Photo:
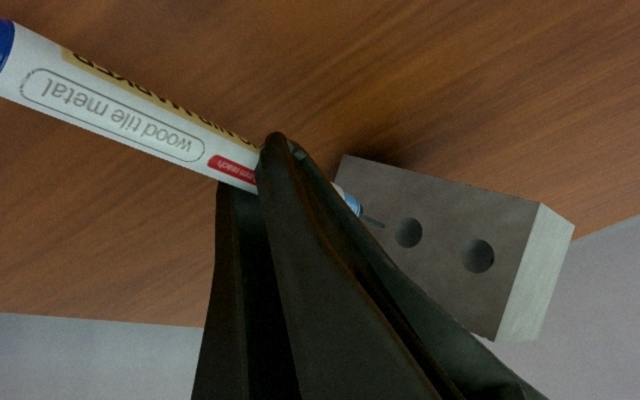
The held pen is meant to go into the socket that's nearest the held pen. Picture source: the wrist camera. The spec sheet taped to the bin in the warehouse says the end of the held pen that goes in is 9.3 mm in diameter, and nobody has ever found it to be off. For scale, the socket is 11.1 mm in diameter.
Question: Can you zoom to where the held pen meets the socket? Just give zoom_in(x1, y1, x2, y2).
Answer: zoom_in(340, 180, 440, 280)
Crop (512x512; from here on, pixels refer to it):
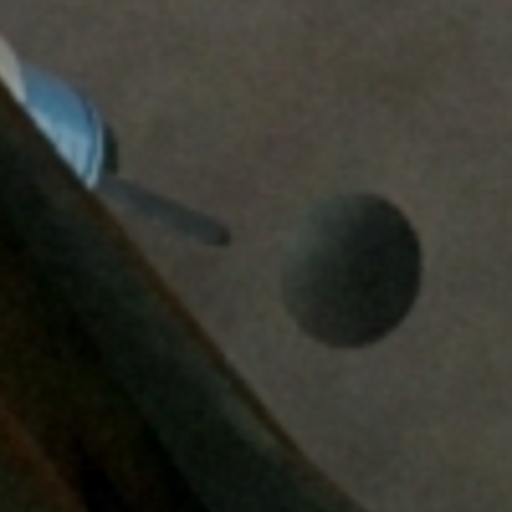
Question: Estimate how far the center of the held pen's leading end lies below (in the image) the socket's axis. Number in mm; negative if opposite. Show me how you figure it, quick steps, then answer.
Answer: Leading end at (225, 238), socket at (349, 269)
Gap along the axis ≈ 16.0 mm
Pushed straight in, it lands at (342, 273)
Its miss has a component of 5.3 px toward the bottom of the picture
Scale that way ≈ 14.25 px/mm
Offset = 5.3 / 14.25 = 0.4 mm
Final answer: 0.4
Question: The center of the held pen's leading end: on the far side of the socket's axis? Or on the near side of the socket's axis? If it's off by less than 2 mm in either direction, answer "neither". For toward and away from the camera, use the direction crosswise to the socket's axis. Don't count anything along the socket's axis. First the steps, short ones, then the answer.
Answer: Leading end at (225, 238), socket at (349, 269)
Gap along the axis ≈ 16.0 mm
Pushed straight in, it lands at (342, 273)
Its miss has a component of 6.1 px to the far side
Scale that way ≈ 12.66 px/mm
Offset = 6.1 / 12.66 = 0.5 mm
Final answer: neither
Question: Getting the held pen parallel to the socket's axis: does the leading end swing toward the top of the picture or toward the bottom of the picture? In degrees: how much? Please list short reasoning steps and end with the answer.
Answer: Leading end at (225, 238)
10 mm back along its center line: (150, 205)
If it were straight, that would be at (144, 214)
The difference has a component of 10.8 px toward the top of the picture
At about 16.02 px/mm, that's 10.8 / 16.02 = 0.7 mm
Its back end leans asin(0.7 / 10) = 4° that way, so its leading end points toward the bottom of the picture
Final answer: 4 deg up
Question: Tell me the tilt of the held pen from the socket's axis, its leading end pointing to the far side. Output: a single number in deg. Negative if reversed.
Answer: 1
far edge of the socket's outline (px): (283, 250)
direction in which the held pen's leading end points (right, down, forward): [0.57, 0.25, 0.78]
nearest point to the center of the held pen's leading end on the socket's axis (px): (233, 235)
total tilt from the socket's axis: 4 deg
